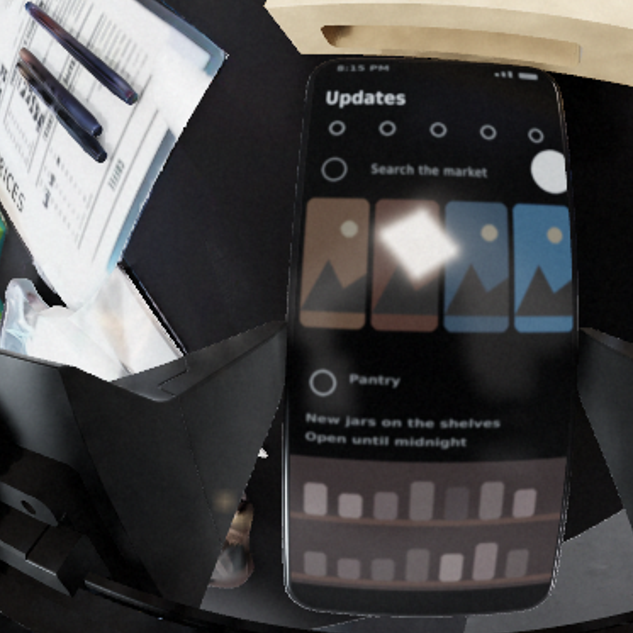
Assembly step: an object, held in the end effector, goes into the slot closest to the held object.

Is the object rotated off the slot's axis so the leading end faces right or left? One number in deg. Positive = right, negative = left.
-10
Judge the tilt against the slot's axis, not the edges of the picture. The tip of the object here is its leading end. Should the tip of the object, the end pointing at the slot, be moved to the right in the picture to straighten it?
Yes
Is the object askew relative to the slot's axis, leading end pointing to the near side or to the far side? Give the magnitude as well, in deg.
4 degrees to the far side
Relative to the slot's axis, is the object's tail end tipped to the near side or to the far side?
near side
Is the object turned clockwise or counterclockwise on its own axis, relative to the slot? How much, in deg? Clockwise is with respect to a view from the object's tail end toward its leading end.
12 degrees clockwise
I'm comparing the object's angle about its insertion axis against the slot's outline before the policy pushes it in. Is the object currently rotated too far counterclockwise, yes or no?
No.
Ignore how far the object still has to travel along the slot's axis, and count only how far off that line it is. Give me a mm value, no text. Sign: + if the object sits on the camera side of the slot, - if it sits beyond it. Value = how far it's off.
-4.8
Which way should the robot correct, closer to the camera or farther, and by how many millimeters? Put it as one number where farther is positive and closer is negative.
-4.8 mm
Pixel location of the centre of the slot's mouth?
(446, 40)
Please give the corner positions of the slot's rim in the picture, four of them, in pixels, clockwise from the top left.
(317, 25), (585, 44), (578, 68), (331, 47)
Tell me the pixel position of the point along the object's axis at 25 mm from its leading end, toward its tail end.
(437, 137)
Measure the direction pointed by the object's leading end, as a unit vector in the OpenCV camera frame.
[0.04, -0.98, 0.19]
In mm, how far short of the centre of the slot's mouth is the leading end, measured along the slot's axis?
6.2 mm
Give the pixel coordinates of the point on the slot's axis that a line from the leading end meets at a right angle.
(443, 57)
